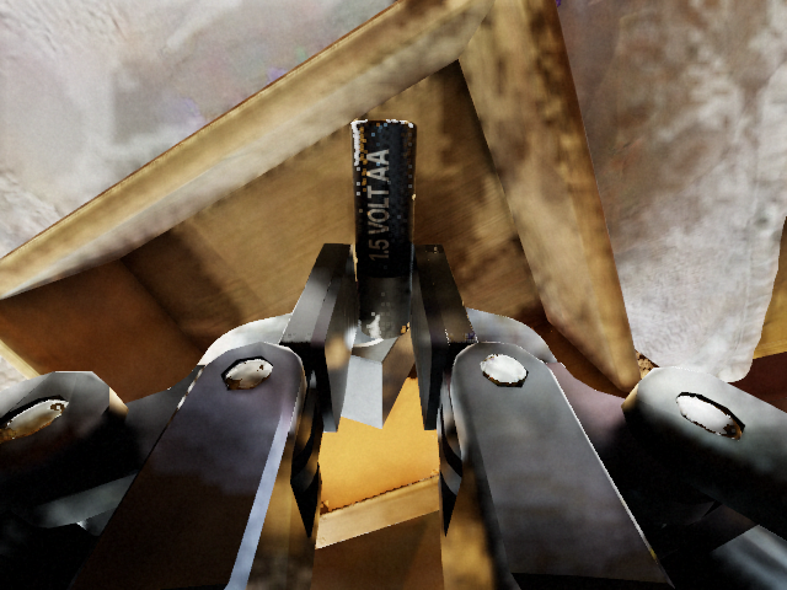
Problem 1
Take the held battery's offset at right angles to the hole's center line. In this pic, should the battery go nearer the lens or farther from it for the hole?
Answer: Farther
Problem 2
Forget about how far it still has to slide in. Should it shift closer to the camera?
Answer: No
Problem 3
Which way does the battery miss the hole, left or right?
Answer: right
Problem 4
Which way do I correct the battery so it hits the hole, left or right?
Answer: left
